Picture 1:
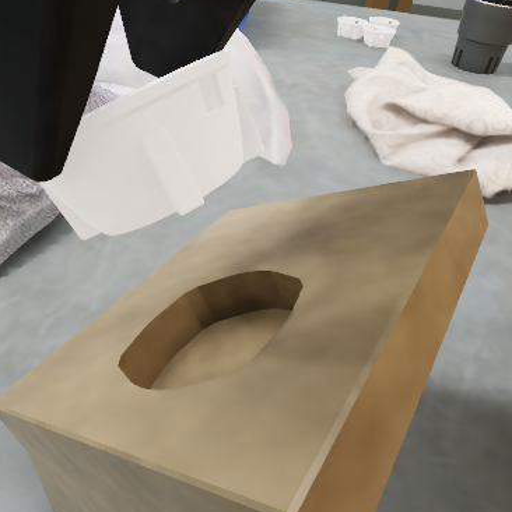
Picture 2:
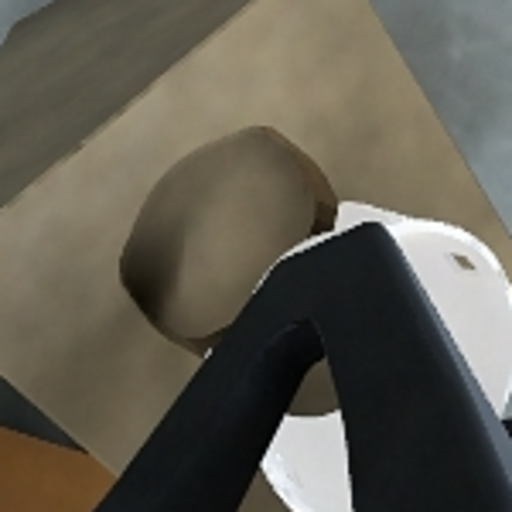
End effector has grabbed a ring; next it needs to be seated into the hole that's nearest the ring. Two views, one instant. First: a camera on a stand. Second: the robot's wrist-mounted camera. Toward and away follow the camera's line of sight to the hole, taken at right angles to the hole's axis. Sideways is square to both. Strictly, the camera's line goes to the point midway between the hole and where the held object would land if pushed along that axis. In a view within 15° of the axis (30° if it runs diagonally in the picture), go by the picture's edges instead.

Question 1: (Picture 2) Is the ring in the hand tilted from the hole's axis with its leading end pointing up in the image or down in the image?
down
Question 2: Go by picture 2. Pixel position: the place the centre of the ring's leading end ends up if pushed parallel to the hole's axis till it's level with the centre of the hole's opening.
(251, 273)
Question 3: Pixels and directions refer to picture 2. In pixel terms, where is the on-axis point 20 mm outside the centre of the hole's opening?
(300, 287)
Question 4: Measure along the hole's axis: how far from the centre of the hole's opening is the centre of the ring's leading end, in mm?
24.7 mm
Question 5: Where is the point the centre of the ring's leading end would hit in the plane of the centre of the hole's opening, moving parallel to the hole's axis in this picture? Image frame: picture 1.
(230, 306)
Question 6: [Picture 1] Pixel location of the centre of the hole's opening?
(209, 321)
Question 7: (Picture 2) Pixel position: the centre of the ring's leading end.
(328, 330)
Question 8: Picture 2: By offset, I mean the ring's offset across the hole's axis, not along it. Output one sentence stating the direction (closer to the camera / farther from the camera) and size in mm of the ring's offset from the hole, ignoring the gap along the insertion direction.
The ring is 4.6 mm farther from the camera.
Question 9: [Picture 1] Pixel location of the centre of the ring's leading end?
(174, 195)
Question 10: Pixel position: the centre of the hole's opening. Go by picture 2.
(240, 245)
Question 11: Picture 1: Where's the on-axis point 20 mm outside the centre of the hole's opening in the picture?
(162, 232)
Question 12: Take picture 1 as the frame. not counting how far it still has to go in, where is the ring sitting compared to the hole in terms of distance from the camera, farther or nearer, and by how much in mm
farther, 1.9 mm
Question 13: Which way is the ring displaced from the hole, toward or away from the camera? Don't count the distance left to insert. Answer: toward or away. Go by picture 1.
away
